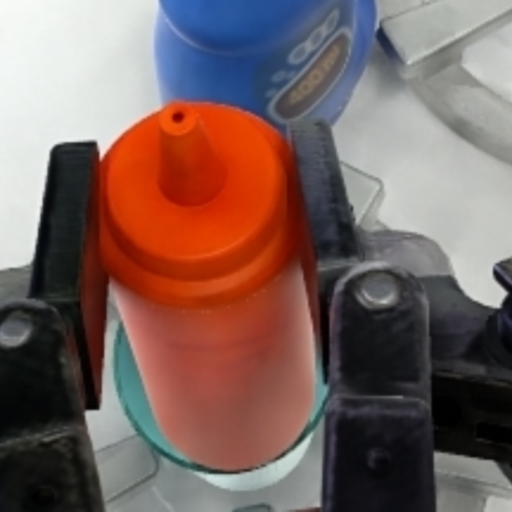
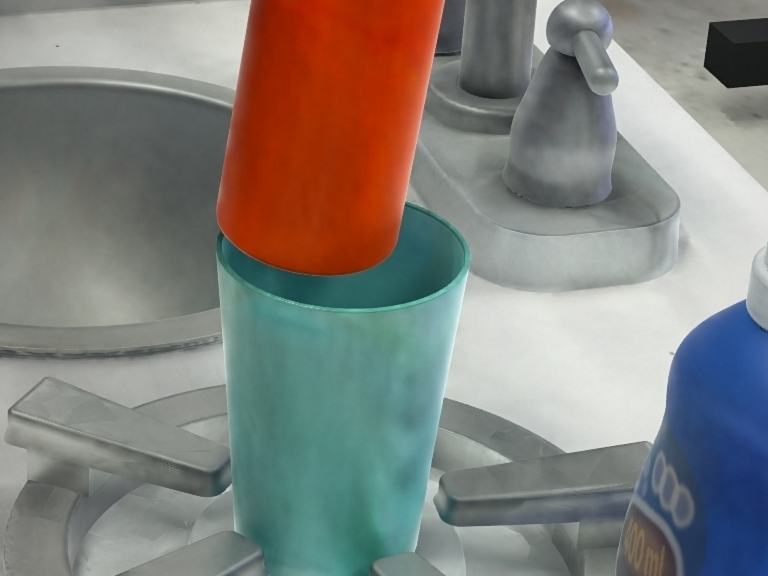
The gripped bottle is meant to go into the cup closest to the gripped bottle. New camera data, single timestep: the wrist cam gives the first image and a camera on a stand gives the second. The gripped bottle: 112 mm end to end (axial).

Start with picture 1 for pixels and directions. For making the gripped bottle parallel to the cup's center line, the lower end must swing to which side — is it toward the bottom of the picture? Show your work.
Lower end at (233, 386)
50 mm back along its center line: (214, 289)
If it were straight, that would be at (213, 325)
The difference has a component of 35.6 px toward the top of the picture
At about 5.64 px/mm, that's 35.6 / 5.64 = 6.3 mm
Its back end leans asin(6.3 / 50) = 7° that way, so its lower end points toward the bottom of the picture
Answer: No
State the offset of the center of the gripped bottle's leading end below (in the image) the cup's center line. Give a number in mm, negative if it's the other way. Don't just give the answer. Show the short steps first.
Lower end at (233, 386), cup at (224, 353)
Gap along the axis ≈ 2.8 mm
Pushed straight in, it lands at (234, 388)
Its miss has a component of 35.6 px toward the bottom of the picture
Scale that way ≈ 4.82 px/mm
Offset = 35.6 / 4.82 = 7.4 mm
Answer: 7.4
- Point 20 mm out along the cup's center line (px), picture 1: (217, 329)
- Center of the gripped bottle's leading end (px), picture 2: (306, 228)
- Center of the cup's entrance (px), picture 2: (343, 248)
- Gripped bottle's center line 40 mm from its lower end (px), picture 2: (340, 43)
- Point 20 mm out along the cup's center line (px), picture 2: (349, 153)
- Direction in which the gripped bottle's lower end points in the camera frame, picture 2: [-0.17, 0.83, 0.53]
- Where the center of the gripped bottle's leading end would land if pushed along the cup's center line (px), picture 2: (305, 241)
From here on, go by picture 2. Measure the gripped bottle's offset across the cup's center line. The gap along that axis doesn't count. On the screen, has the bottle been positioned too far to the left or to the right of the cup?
It has been positioned too far to the left.
